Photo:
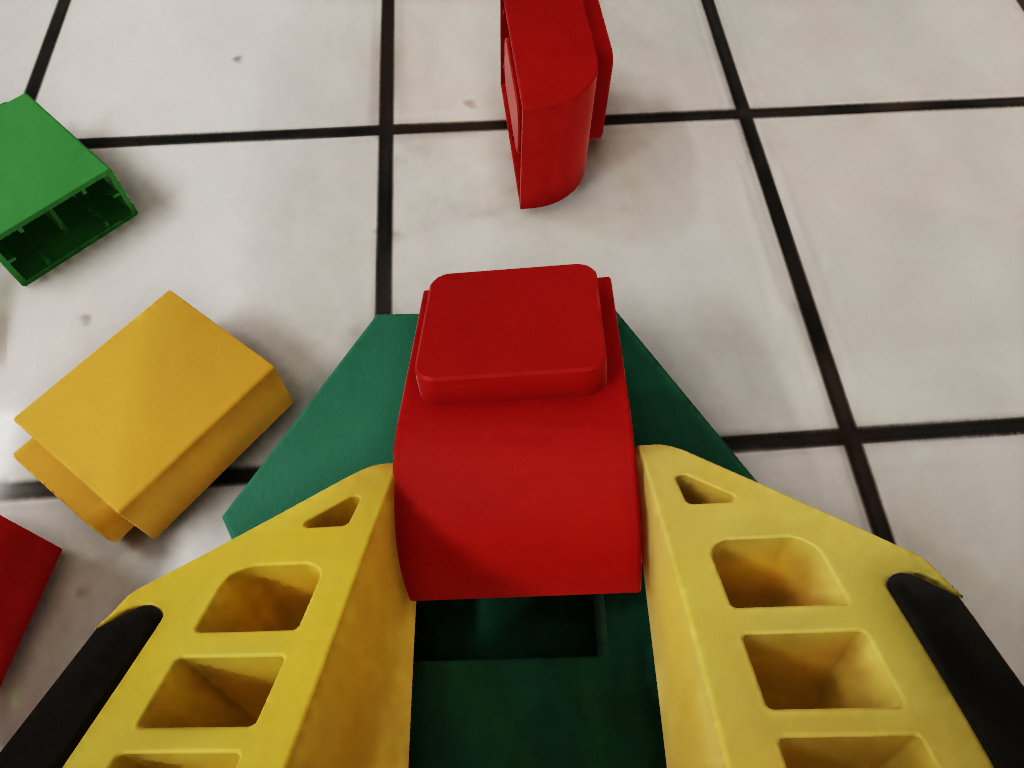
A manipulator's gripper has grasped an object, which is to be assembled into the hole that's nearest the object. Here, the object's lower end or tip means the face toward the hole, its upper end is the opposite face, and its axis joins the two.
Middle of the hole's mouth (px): (500, 509)
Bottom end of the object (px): (525, 466)
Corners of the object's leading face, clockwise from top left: (441, 375), (612, 364), (641, 592), (409, 601)
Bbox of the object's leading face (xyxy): [409, 364, 641, 601]
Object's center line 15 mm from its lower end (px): (516, 397)
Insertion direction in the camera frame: [-0.01, 0.49, 0.87]
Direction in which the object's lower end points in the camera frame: [0.10, 0.75, 0.65]
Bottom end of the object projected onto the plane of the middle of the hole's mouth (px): (523, 491)
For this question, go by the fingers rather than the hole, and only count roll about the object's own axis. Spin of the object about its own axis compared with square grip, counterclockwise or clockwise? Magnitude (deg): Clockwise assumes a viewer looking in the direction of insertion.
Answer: 0°
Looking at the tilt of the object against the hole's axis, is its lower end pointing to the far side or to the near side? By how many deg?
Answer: Near side, 20°
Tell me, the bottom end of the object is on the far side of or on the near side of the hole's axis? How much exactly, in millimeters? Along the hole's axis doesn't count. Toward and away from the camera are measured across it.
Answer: Far side, 3 mm
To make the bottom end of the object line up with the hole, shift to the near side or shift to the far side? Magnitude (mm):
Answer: Near side, 3 mm
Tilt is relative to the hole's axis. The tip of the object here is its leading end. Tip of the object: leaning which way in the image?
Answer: Right
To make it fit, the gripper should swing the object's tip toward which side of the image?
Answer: Left
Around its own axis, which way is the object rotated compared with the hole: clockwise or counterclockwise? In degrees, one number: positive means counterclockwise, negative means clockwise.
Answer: -2
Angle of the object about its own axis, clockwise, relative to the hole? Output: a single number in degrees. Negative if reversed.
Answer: 2
